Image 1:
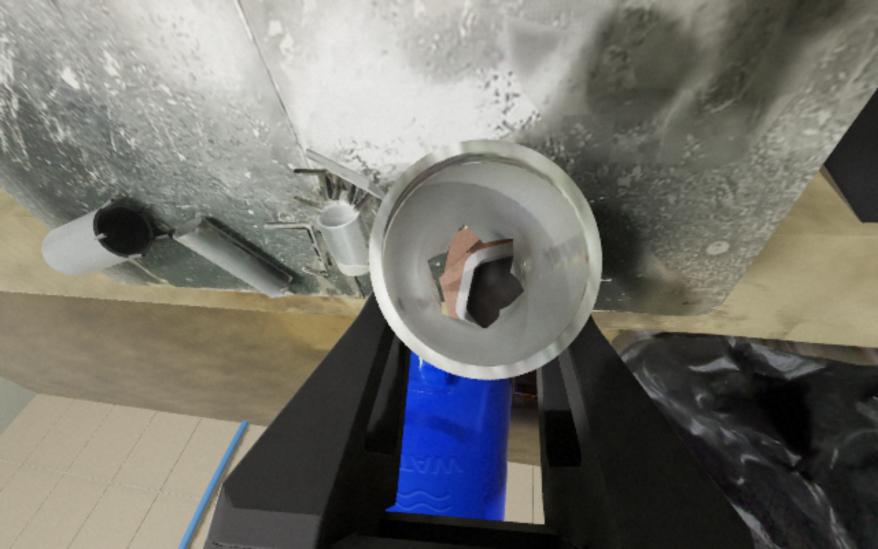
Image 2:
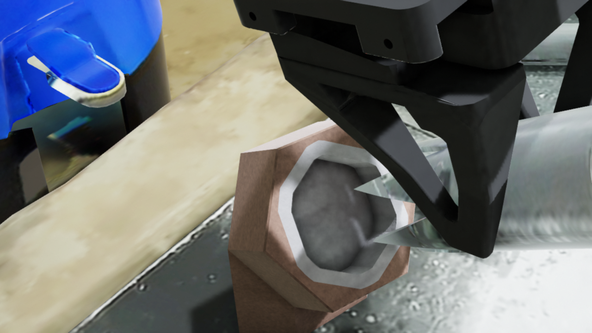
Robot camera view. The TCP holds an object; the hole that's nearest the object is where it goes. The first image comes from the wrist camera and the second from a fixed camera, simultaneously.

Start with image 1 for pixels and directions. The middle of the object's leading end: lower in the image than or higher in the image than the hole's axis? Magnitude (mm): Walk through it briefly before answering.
Leading end at [473, 281], hole at [511, 298]
Gap along the axis ≈ 6.3 mm
Pushed straight in, it lands at [472, 282]
Its miss has a component of 16.3 px toward the top of the picture
Scale that way ≈ 2.18 px/mm
Offset = 16.3 / 2.18 = 7.5 mm
Final answer: Higher, 7.5 mm
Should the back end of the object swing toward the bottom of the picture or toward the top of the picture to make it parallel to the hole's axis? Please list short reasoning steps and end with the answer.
Leading end at [473, 281]
50 mm back along its center line: [475, 276]
If it were straight, that would be at [477, 267]
The difference has a component of 9.1 px toward the bottom of the picture
At about 3.18 px/mm, that's 9.1 / 3.18 = 2.9 mm
Its back end leans asin(2.9 / 50) = 3° that way, so its leading end points toward the top of the picture
Final answer: Up
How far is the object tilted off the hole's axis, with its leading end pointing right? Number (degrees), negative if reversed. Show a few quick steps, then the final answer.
Leading end at [473, 281]
50 mm back along its center line: [475, 276]
If it were straight, that would be at [477, 267]
The difference has a component of 3.0 px left
At about 3.21 px/mm, that's 3.0 / 3.21 = 0.9 mm
Its back end leans asin(0.9 / 50) = 1° that way, so its leading end points right
Final answer: 1
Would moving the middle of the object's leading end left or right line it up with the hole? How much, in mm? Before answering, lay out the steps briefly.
Leading end at [473, 281], hole at [511, 298]
Gap along the axis ≈ 6.3 mm
Pushed straight in, it lands at [472, 282]
Its miss has a component of 38.2 px left
Scale that way ≈ 2.2 px/mm
Offset = 38.2 / 2.2 = 17.4 mm
Final answer: Right, 17.4 mm
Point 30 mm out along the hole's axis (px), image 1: [521, 295]
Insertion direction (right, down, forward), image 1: [0.06, 0.10, 0.99]
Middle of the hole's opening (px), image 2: [345, 213]
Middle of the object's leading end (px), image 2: [399, 199]
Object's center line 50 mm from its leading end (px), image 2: [494, 187]
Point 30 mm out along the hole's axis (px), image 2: [397, 212]
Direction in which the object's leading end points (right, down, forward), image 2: [-0.49, 0.10, 0.87]
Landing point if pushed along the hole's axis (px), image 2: [388, 199]
